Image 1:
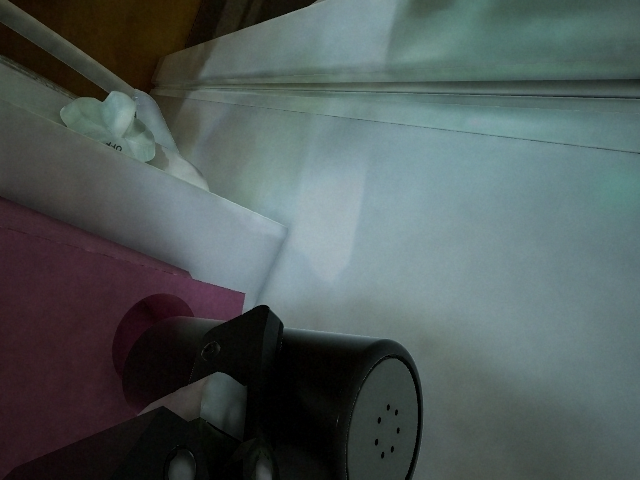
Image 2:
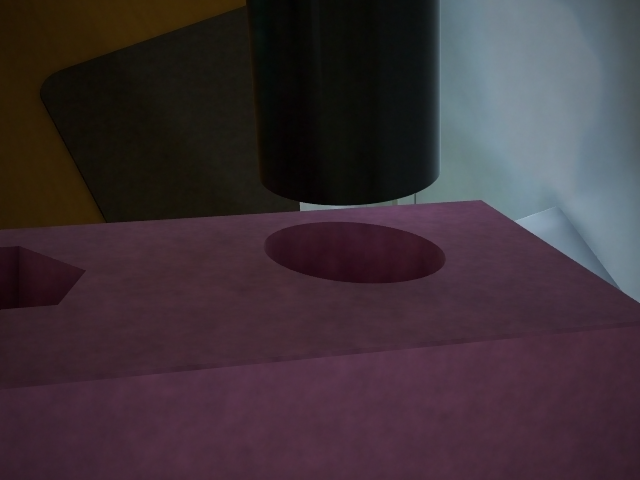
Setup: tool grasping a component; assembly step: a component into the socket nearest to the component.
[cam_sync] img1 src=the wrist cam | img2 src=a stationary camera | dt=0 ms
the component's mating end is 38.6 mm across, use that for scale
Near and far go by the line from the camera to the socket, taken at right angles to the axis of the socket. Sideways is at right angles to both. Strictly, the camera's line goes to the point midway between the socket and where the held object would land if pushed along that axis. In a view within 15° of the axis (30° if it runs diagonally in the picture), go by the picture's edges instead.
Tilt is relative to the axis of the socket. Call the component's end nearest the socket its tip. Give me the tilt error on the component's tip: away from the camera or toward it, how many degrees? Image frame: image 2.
Away from the camera, 4°
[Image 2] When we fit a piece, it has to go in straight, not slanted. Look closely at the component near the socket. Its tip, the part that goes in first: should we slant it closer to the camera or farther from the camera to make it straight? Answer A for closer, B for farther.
A
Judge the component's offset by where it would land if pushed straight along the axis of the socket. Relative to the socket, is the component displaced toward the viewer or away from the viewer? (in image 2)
Toward the viewer
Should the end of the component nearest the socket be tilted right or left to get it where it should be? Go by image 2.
left
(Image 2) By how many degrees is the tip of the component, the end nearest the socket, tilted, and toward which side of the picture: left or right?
6° to the right
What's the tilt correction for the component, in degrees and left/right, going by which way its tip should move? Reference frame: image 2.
6° left
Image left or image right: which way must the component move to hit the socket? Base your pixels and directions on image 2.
Image right
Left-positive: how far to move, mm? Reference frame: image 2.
-2 mm
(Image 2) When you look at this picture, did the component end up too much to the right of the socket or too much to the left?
left
